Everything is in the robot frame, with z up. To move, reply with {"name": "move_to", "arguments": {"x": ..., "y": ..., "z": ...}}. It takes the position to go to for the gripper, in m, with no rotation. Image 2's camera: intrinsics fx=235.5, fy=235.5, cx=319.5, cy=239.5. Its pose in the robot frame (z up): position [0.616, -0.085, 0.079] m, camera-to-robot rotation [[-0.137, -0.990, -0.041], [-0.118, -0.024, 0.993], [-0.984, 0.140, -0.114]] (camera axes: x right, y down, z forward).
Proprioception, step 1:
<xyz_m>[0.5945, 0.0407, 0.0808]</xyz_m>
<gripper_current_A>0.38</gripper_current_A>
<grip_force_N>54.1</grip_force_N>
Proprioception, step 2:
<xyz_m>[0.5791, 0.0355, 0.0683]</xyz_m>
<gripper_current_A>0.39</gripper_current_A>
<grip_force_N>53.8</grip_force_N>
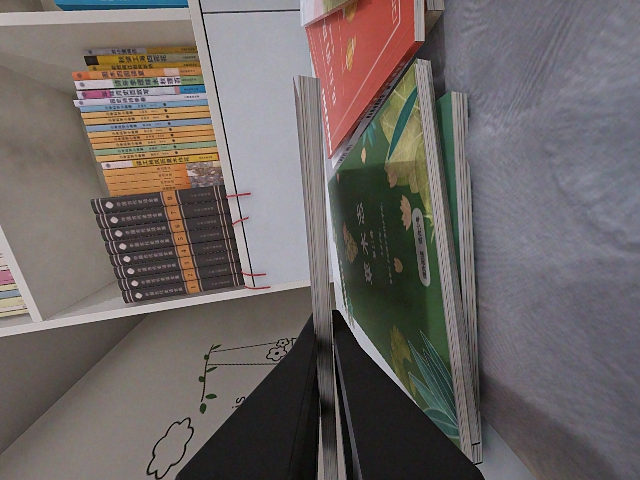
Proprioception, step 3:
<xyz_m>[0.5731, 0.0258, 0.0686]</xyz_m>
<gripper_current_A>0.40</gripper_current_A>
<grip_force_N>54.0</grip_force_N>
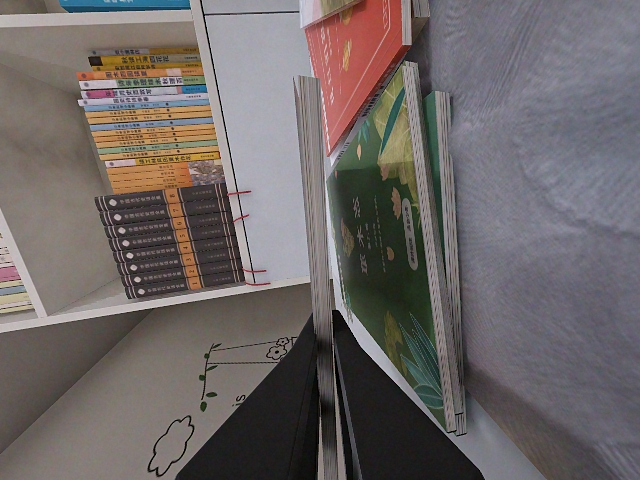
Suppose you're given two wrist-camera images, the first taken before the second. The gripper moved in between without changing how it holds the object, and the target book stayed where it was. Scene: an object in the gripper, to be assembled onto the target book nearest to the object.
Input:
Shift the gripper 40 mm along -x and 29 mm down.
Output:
{"name": "move_to", "arguments": {"x": 0.5331, "y": 0.0258, "z": 0.0396}}
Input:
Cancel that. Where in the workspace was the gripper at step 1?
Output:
[0.5945, 0.0407, 0.0808]
